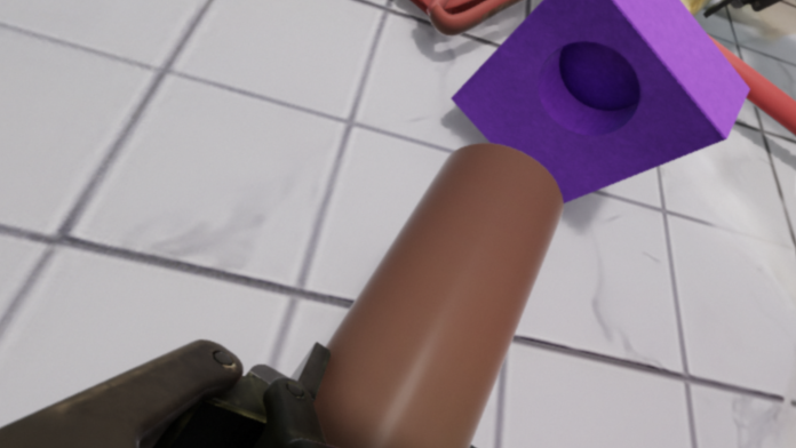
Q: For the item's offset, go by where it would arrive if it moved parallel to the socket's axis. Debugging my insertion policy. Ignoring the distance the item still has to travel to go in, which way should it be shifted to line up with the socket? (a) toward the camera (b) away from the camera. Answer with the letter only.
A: b

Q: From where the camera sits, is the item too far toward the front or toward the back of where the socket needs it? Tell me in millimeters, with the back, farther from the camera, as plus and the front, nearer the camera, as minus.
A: -4.5 mm

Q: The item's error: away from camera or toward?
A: Toward the camera.

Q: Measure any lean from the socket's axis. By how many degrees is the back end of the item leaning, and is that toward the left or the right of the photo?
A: 10°, toward the right.

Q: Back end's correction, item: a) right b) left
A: b
